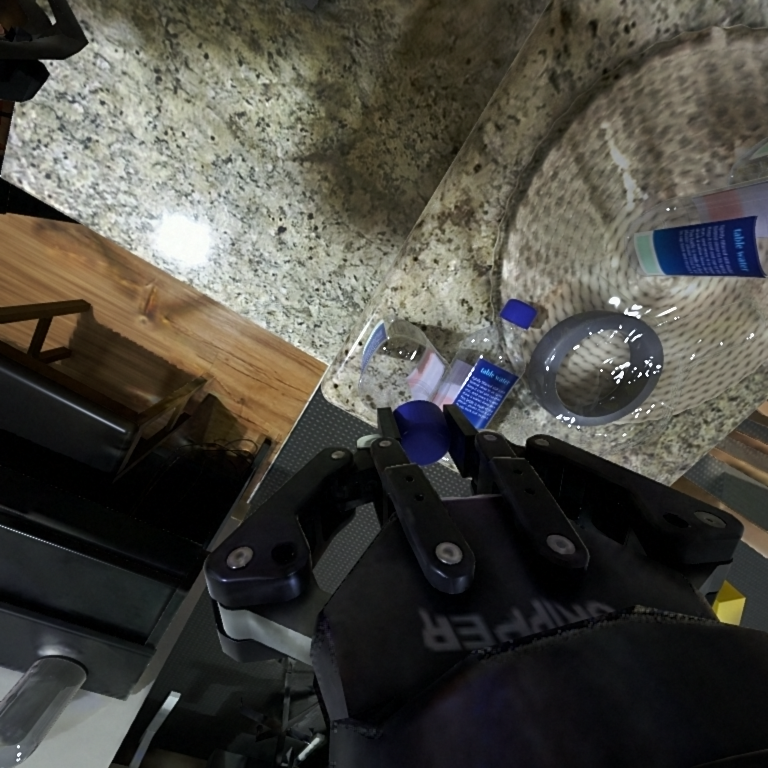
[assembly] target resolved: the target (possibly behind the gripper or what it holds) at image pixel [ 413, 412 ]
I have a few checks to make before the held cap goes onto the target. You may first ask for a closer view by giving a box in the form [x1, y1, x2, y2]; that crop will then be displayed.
[370, 360, 470, 460]
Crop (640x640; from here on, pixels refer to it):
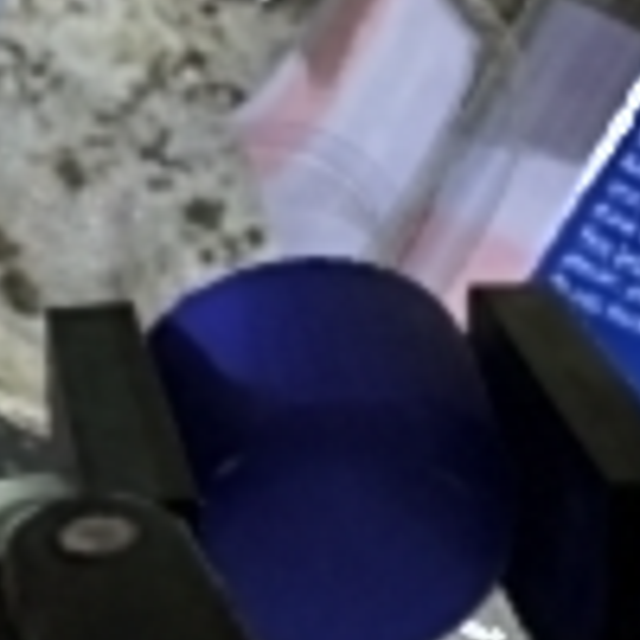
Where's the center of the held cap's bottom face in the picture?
(292, 400)
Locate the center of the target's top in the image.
(275, 335)
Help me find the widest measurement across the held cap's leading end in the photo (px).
365
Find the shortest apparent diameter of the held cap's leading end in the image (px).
272
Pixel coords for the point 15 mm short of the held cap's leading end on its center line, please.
(327, 523)
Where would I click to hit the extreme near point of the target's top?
(240, 211)
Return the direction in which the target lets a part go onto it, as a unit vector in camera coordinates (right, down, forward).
[-0.03, -0.35, 0.94]
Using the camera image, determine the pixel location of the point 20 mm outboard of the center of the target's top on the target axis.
(305, 441)
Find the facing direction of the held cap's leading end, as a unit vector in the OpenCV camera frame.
[-0.10, -0.55, 0.83]
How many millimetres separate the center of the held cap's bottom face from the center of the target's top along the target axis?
12.3 mm
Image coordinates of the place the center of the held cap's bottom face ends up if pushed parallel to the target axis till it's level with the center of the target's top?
(275, 338)
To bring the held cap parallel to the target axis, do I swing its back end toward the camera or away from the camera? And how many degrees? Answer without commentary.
14 degrees toward
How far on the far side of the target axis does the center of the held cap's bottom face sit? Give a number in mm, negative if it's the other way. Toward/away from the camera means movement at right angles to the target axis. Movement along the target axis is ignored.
0.2
